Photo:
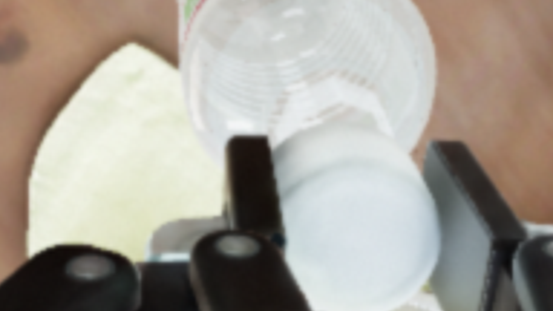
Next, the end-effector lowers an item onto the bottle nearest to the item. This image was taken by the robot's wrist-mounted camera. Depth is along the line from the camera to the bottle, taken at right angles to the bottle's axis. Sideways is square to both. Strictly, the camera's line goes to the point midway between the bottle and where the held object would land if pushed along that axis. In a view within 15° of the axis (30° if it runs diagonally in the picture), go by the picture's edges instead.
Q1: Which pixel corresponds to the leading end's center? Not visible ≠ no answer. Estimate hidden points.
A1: [335, 201]
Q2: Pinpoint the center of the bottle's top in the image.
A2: [340, 150]
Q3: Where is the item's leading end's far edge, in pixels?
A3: [364, 270]
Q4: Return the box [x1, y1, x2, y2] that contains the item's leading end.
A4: [249, 120, 420, 276]
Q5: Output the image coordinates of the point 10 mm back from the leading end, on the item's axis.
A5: [344, 226]
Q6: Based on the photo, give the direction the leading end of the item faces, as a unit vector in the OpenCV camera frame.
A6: [-0.04, -0.36, 0.93]
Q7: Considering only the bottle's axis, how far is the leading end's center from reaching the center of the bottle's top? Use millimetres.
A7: 36.5 mm
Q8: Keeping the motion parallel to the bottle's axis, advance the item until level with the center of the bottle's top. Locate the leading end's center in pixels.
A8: [307, 127]
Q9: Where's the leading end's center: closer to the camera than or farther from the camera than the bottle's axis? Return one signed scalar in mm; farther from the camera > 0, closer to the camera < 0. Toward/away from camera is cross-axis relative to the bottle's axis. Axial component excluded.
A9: -7.7
